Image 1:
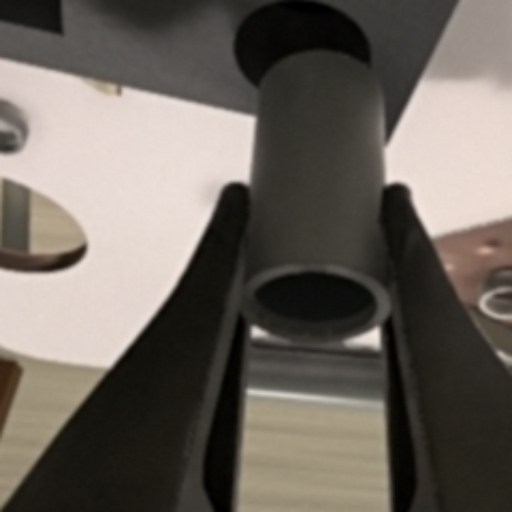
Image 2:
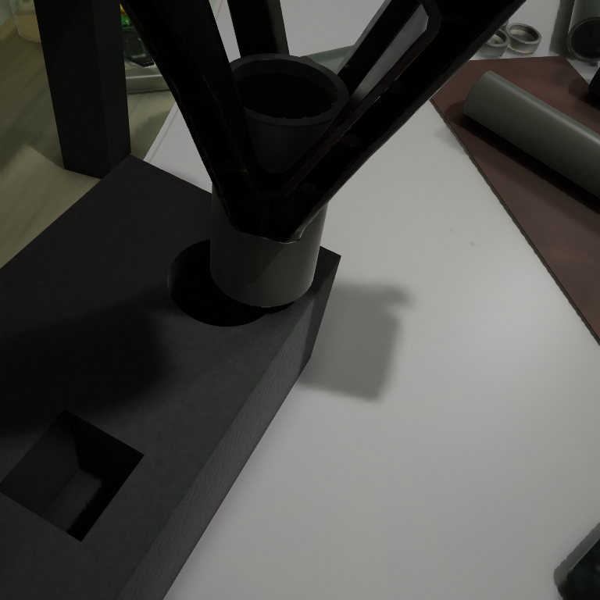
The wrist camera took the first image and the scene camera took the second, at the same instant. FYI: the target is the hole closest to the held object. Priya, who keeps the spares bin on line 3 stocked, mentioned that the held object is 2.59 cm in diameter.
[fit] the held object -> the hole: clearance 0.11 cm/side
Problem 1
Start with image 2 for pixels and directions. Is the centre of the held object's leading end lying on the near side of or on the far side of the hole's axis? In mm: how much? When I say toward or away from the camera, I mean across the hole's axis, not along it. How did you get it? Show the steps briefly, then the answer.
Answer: Image 2: leading end at [262, 268], hole at [224, 280]
Image 1: leading end at [320, 98], hole at [302, 55]
Let g be the gap along the axis, d the offset away from image 2's camera, and s the offset to the right in image 2
s ≈ 8.9 mm
In image 2 it looks 3.8 mm out along the axis: 0.63 g + 0.78 d - 0.03 s = 3.8
In image 1 it looks 8.1 mm out along the axis: 0.68 g - 0.23 d + 0.7 s = 8.1
Solving: g = 3.5 mm, d = 2.4 mm
Answer: far side, 2.4 mm

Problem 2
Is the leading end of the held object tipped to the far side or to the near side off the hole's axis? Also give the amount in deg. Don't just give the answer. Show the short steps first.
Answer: Leading end at [262, 268]
50 mm back along its center line: [283, 87]
If it were straight, that would be at [289, 99]
The difference has a component of 11.3 px to the far side
At about 3.13 px/mm, that's 11.3 / 3.13 = 3.6 mm
Its back end leans asin(3.6 / 50) = 4° that way, so its leading end points to the near side
Answer: near side, 4°
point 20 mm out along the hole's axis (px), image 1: [291, 129]
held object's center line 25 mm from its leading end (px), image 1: [317, 191]
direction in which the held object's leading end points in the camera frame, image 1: [0.03, -0.80, 0.60]
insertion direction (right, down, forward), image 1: [0.10, -0.82, 0.57]
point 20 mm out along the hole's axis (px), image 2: [229, 225]
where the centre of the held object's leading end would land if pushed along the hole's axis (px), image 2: [260, 277]
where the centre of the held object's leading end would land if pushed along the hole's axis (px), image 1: [321, 86]

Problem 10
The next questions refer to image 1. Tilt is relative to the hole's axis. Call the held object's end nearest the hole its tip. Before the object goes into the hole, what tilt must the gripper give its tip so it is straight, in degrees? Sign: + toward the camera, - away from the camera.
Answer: +3°

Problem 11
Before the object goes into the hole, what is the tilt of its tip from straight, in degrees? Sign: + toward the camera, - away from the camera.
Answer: -3°
